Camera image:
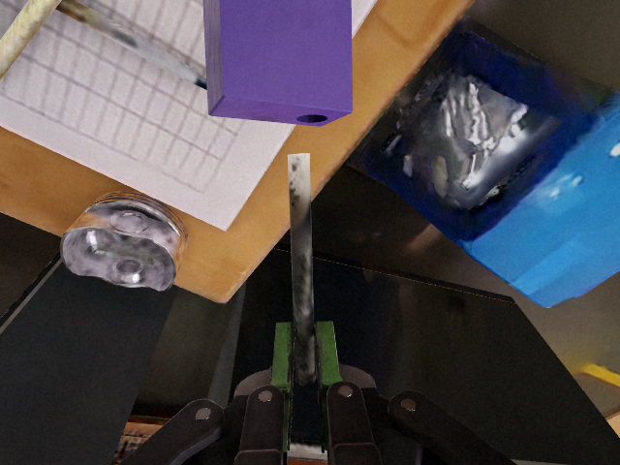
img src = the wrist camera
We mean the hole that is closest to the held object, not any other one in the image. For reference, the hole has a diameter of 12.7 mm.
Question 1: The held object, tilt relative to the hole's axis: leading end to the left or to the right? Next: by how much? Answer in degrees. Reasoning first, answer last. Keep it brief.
Leading end at (298, 153)
50 mm back along its center line: (302, 273)
If it were straight, that would be at (301, 276)
The difference has a component of 0.7 px to the right
At about 2.37 px/mm, that's 0.7 / 2.37 = 0.3 mm
Its tail end leans asin(0.3 / 50) = 0° that way
=> 0°
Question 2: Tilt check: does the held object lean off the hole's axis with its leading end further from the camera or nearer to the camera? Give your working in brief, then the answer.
If it were straight, the held object would be seen about 81° from end-on
It's seen about 87° from end-on
Its tail end leans 87 - 81 = 6° further from the camera, so its leading end points nearer to the camera
=> nearer
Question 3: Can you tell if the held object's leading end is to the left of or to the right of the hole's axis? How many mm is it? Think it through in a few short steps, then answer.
Leading end at (298, 153), hole at (312, 118)
Gap along the axis ≈ 14.1 mm
Pushed straight in, it lands at (297, 117)
Its miss has a component of 14.5 px to the left
Scale that way ≈ 2.48 px/mm
Offset = 14.5 / 2.48 = 5.8 mm
=> left, 5.8 mm
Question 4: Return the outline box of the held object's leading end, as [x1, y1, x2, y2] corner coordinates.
[287, 153, 309, 154]
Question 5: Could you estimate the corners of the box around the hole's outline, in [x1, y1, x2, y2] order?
[296, 114, 327, 122]
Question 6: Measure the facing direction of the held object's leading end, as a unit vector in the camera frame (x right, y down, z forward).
[-0.03, -0.98, -0.17]
